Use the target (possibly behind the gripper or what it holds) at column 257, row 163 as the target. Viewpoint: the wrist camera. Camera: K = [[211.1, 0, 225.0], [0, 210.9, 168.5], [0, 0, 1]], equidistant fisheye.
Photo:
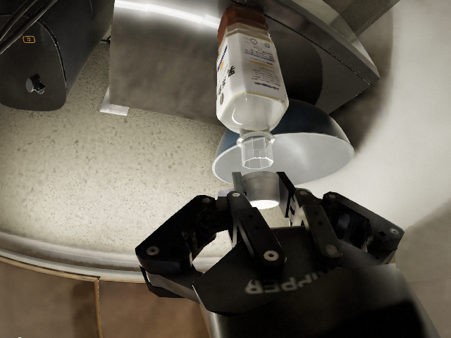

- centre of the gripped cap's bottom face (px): (259, 178)
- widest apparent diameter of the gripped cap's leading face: 39 px
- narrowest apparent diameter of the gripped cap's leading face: 14 px
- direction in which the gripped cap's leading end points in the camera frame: [-0.01, -0.91, 0.42]
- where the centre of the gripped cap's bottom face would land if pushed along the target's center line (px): (257, 163)
